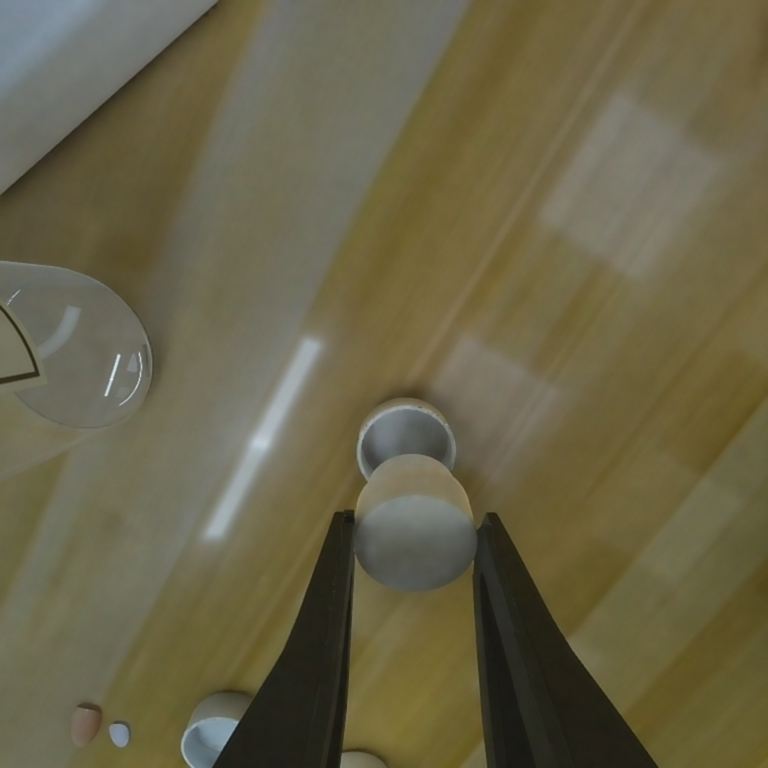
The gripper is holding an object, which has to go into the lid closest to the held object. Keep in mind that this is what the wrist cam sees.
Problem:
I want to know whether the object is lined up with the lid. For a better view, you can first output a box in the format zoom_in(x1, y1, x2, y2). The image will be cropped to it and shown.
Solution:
zoom_in(340, 380, 580, 620)
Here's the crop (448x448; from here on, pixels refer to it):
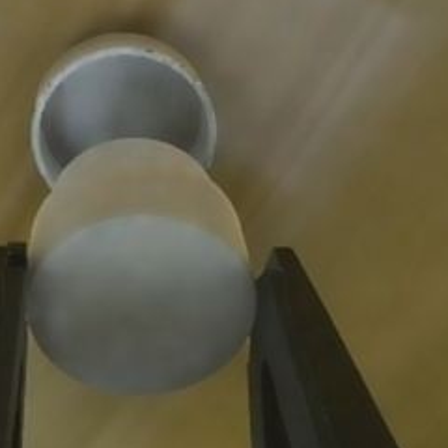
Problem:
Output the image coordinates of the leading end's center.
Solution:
x=133, y=210
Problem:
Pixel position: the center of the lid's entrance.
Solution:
x=123, y=136
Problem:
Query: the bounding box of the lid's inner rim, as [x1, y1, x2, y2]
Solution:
[39, 55, 209, 213]
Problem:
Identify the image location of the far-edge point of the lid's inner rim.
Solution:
x=135, y=213
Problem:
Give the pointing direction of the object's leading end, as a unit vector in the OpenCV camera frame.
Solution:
[0.01, -0.36, 0.93]
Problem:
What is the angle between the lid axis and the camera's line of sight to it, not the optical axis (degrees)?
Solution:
23 degrees
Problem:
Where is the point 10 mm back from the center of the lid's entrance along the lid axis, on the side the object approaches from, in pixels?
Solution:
x=127, y=160
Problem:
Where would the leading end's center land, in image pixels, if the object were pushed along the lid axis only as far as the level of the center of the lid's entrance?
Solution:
x=129, y=187
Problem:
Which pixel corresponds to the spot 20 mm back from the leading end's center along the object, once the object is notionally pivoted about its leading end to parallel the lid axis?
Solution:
x=142, y=277
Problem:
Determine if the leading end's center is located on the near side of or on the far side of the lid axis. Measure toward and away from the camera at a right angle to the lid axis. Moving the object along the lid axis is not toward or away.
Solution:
Far side
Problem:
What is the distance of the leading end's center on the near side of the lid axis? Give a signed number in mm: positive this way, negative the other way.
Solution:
-10.0
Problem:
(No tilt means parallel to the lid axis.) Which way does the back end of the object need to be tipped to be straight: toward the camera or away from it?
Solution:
The back end needs to be tipped toward the camera.
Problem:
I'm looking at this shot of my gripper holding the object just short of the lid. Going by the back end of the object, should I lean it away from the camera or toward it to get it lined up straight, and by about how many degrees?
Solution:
Toward the camera, 8°
